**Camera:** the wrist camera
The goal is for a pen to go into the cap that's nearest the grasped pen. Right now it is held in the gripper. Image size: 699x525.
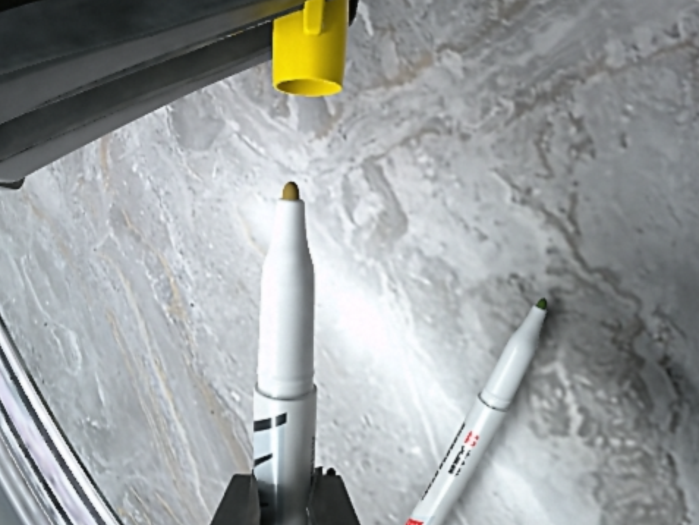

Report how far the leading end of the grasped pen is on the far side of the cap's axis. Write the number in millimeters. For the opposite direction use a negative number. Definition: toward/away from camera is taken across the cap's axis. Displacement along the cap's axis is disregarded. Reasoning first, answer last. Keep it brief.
Leading end at (291, 181), cap at (307, 87)
Gap along the axis ≈ 15.0 mm
Pushed straight in, it lands at (295, 81)
Its miss has a component of 5.5 px closer to the camera
Scale that way ≈ 1.69 px/mm
Offset = 5.5 / 1.69 = 3.3 mm
Answer: -3.3

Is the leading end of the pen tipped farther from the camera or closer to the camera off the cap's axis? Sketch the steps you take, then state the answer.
If it were straight, the pen would be seen about 84° from end-on
It's seen about 94° from end-on
Its rear end leans 94 - 84 = 10° farther from the camera, so its leading end points closer to the camera
Answer: Closer

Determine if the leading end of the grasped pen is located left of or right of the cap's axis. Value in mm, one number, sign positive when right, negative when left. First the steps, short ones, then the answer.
Leading end at (291, 181), cap at (307, 87)
Gap along the axis ≈ 15.0 mm
Pushed straight in, it lands at (295, 81)
Its miss has a component of 12.3 px left
Scale that way ≈ 6.52 px/mm
Offset = 12.3 / 6.52 = 1.9 mm
Answer: -1.9

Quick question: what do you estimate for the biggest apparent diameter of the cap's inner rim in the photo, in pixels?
61

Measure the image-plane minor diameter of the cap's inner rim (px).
16

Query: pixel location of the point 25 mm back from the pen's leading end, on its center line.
(286, 343)

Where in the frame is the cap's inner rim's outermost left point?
(277, 86)

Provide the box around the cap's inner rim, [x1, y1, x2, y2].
[277, 79, 338, 95]

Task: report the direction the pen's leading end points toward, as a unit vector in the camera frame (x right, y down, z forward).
[0.04, -1.00, -0.06]

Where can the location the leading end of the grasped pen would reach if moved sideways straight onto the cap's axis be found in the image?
(303, 183)
